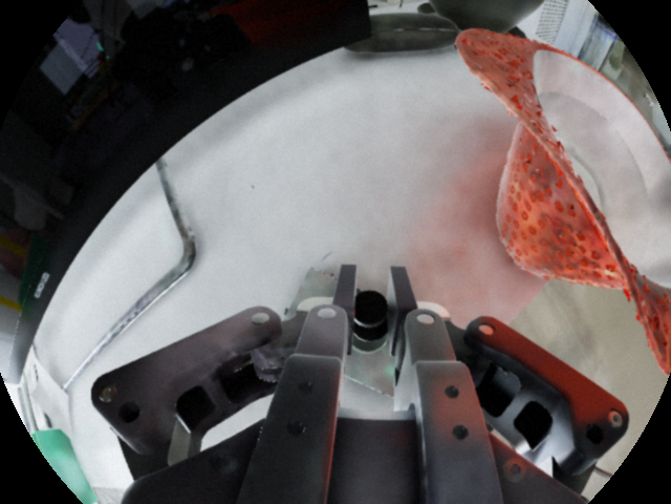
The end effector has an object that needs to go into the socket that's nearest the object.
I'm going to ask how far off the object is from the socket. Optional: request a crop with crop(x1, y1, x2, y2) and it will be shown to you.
crop(330, 270, 440, 380)
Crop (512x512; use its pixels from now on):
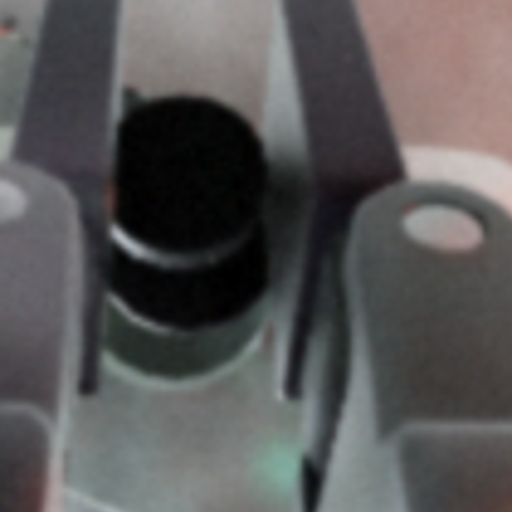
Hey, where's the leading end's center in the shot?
[188, 249]
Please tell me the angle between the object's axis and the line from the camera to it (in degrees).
19°
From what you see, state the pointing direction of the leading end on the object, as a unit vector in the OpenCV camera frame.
[0.15, 0.59, 0.79]
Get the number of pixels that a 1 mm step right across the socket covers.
9.0
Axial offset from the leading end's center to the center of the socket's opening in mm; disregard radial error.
Unclear from nearly end-on: probably 0 to 13 mm. A look from the side would settle it.
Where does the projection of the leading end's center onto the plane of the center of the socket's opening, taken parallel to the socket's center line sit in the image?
[189, 249]
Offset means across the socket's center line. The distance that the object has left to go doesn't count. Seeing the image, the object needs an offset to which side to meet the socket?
The left
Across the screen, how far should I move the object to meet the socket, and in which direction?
2.0 mm to the left
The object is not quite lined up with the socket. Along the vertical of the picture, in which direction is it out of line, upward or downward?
Upward
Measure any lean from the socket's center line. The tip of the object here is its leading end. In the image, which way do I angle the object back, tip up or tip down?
Tip up
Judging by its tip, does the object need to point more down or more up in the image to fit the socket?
up
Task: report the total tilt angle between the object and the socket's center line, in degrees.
19°
